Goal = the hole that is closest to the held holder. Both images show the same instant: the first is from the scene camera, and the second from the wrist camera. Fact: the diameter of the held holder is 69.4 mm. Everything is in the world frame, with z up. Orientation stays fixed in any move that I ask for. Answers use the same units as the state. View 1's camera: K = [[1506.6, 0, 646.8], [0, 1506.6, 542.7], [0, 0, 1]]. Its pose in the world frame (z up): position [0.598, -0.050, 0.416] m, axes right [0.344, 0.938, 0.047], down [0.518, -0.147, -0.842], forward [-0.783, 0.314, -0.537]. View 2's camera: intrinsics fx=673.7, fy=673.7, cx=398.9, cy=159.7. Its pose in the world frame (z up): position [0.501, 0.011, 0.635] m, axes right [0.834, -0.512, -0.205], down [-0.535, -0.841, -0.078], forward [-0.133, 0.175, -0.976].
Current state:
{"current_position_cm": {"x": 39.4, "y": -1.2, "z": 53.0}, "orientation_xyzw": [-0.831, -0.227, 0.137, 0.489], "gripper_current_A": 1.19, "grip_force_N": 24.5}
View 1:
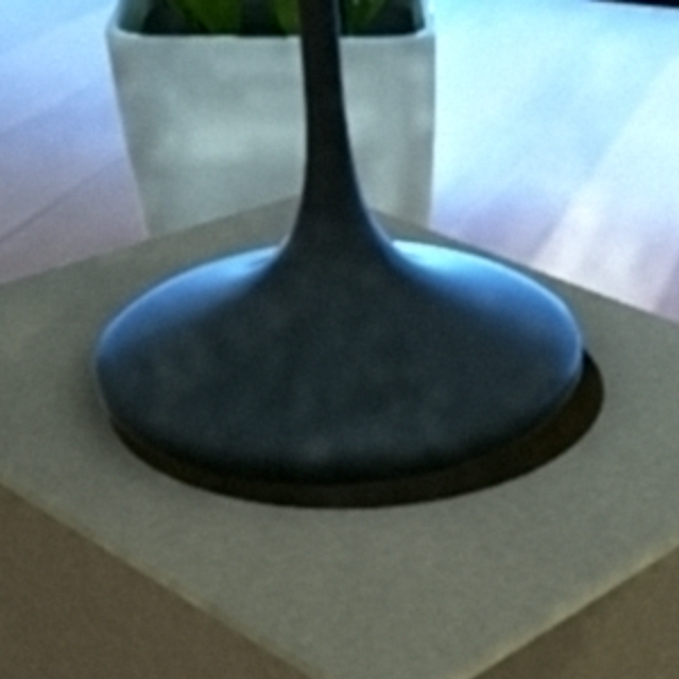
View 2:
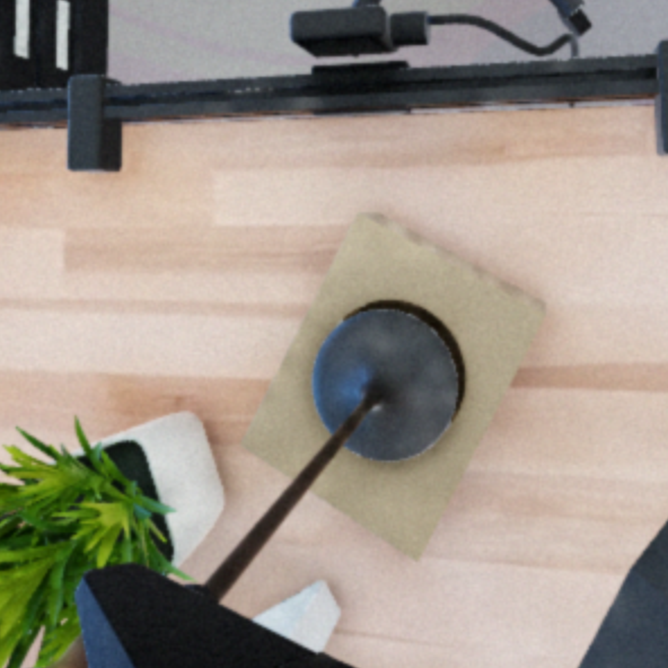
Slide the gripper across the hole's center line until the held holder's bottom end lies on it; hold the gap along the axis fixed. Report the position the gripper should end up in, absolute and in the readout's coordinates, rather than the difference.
{"x": 39.9, "y": -1.0, "z": 53.0}
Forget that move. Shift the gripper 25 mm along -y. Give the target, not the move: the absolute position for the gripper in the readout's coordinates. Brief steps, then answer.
Now at {"x": 39.4, "y": -1.2, "z": 53.0}
Move by {"x": 0.0, "y": -2.5, "z": 0.0}
x: 39.4 + 0.0 = 39.4
y: -1.2 - 2.5 = -3.7
z: 53.0 + 0.0 = 53.0
Answer: {"x": 39.4, "y": -3.7, "z": 53.0}
